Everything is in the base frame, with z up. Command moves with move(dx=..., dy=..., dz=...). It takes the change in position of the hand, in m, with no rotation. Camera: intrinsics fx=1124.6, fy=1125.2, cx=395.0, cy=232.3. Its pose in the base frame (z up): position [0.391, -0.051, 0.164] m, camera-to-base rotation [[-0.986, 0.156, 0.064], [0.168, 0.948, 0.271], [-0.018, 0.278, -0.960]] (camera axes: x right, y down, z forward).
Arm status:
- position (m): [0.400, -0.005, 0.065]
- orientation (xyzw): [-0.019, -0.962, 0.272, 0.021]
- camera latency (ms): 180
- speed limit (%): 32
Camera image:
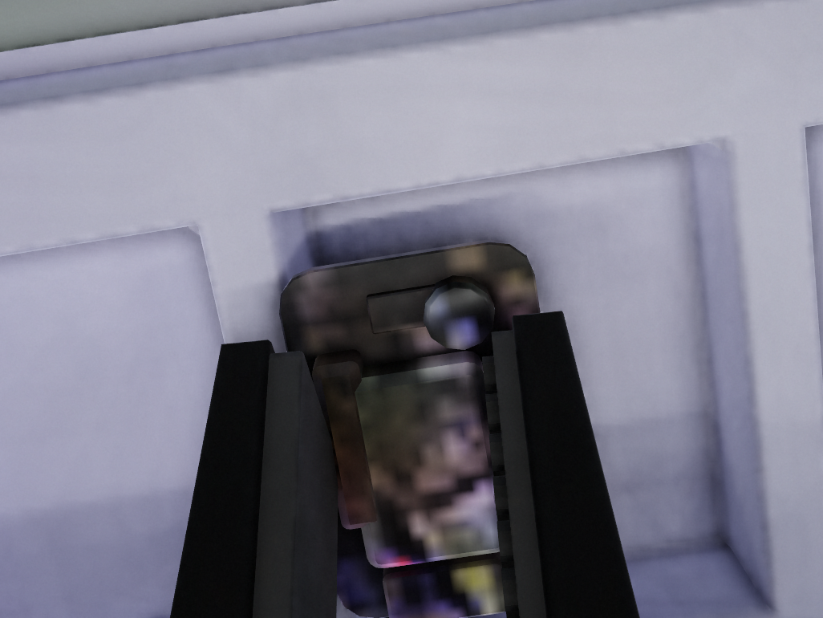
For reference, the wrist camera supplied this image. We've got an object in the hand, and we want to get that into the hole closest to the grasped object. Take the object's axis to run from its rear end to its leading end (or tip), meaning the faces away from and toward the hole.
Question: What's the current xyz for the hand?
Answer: [0.400, -0.005, 0.065]
